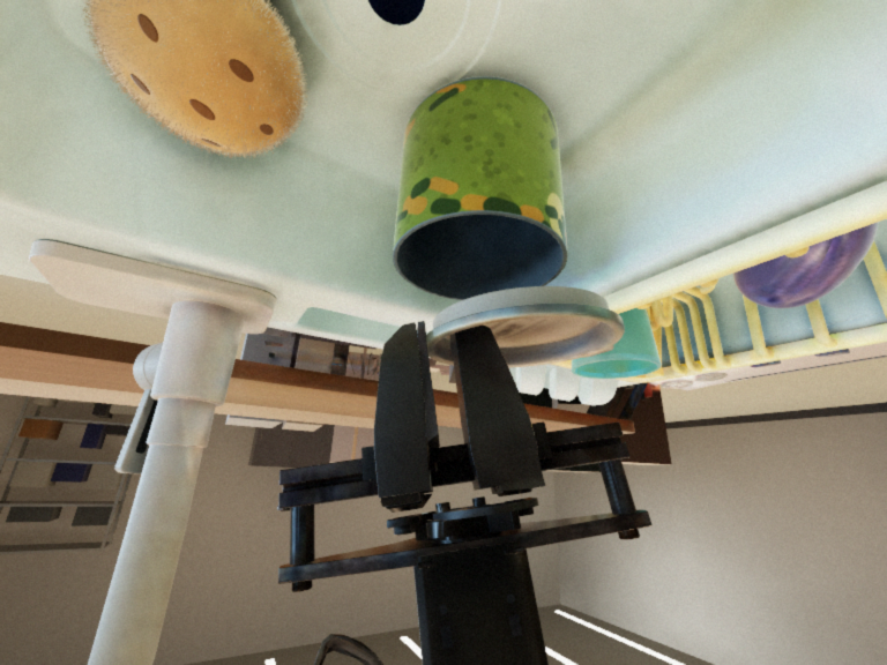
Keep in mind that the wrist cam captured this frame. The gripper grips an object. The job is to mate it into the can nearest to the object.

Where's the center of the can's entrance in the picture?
(478, 265)

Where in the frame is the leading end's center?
(518, 321)

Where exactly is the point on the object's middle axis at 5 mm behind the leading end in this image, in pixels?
(520, 335)

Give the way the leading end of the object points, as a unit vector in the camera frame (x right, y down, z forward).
[-0.05, -0.95, 0.30]

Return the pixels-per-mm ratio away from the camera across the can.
1.4

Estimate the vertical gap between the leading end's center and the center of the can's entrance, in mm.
22.7 mm

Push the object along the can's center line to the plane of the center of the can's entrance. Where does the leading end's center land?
(516, 263)

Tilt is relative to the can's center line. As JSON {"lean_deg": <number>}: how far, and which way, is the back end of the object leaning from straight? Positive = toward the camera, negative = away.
{"lean_deg": -3.1}

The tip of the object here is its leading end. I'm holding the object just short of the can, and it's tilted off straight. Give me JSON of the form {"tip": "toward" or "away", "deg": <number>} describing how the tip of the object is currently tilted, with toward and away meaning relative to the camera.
{"tip": "toward", "deg": 3.1}

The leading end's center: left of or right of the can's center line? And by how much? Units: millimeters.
Right, 14.0 mm

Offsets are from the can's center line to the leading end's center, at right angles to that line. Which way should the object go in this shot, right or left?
It should go left.

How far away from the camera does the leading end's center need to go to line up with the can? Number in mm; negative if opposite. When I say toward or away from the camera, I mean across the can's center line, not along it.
+1.1

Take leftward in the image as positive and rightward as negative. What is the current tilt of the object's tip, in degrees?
4.6°

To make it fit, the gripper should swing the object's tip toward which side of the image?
Right
